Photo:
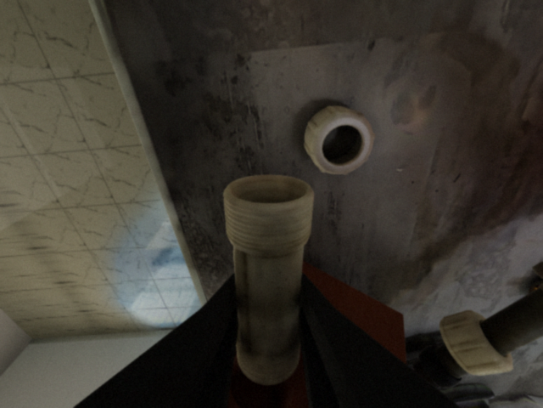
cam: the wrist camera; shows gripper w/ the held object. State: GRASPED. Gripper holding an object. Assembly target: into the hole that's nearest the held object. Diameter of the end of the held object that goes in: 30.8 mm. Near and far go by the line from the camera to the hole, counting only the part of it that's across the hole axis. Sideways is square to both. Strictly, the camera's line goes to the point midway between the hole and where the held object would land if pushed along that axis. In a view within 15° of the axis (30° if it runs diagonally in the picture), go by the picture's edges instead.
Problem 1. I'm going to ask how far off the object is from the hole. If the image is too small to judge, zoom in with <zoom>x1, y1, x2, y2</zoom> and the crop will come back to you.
<zoom>130, 108, 430, 408</zoom>
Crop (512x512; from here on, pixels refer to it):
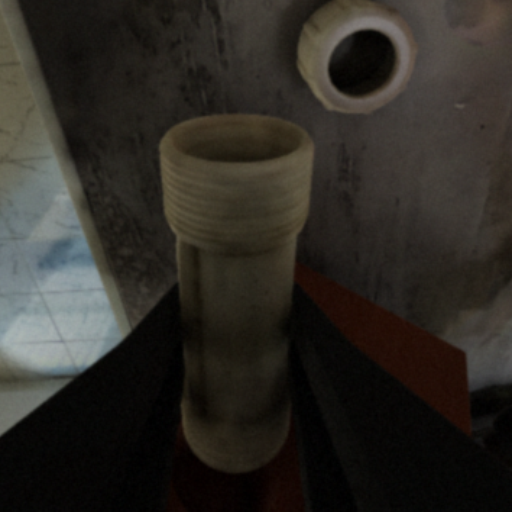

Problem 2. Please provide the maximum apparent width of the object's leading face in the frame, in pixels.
107

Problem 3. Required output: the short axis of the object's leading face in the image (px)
105

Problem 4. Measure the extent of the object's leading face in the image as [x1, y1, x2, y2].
[183, 369, 288, 476]

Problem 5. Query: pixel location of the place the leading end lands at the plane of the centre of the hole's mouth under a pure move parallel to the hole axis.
(226, 438)

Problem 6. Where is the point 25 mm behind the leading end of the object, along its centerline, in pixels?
(236, 355)

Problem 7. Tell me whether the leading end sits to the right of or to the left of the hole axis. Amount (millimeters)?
2.4 mm left

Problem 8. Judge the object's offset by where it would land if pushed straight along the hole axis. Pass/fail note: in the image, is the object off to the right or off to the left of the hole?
Off to the left

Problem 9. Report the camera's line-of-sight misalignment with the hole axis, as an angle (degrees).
27

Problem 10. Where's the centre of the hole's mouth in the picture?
(226, 457)

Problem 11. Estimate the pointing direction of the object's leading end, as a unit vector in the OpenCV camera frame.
[-0.01, 0.91, 0.41]

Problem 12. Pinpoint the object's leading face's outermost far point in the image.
(256, 373)

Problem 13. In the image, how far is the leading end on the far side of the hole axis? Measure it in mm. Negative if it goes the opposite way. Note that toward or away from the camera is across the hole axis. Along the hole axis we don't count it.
4.3

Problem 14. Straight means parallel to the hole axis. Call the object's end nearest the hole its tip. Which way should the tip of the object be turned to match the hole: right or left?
Left

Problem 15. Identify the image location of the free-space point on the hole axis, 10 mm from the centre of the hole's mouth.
(234, 440)
